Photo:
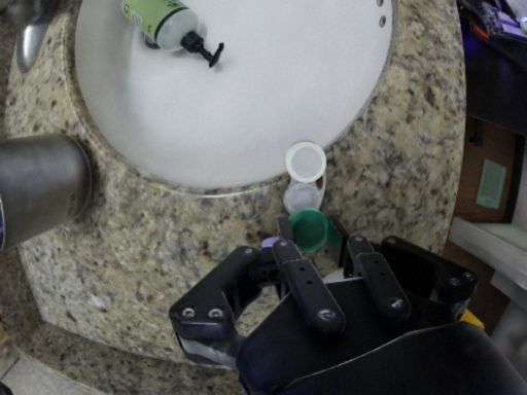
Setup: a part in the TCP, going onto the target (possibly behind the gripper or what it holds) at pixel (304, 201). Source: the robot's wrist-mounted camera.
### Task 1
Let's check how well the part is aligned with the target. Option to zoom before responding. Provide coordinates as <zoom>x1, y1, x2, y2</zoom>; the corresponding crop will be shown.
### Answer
<zoom>230, 160, 350, 280</zoom>
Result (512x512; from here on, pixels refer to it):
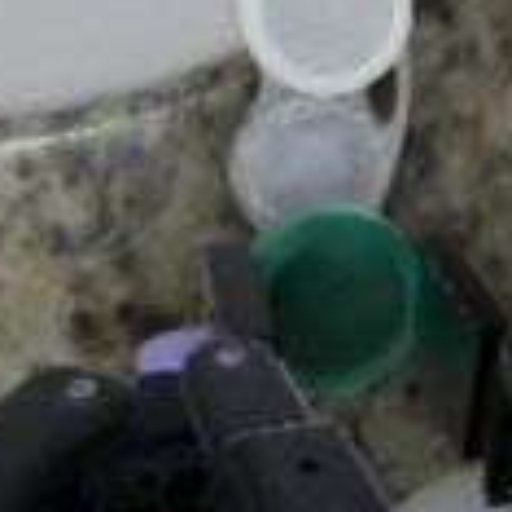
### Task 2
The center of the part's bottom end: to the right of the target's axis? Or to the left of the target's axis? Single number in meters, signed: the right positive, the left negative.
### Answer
-0.002
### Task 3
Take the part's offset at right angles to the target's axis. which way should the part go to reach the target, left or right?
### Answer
right
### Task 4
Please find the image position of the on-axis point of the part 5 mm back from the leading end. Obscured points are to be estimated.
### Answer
(331, 299)
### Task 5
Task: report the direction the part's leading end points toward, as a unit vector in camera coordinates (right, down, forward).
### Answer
[-0.02, -0.23, 0.97]
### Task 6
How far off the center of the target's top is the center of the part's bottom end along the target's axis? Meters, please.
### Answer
Hard to tell from this far: roughly 0.011 to 0.031 m. A closer look would settle it.
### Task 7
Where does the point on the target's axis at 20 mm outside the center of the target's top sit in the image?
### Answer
(342, 206)
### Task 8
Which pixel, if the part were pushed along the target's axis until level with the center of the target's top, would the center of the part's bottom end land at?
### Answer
(304, 250)
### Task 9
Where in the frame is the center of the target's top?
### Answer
(319, 176)
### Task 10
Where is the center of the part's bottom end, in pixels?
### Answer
(325, 288)
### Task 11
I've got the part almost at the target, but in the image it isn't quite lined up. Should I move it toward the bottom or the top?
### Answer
top
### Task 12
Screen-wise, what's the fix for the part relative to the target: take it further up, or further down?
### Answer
Take it further up on the screen.
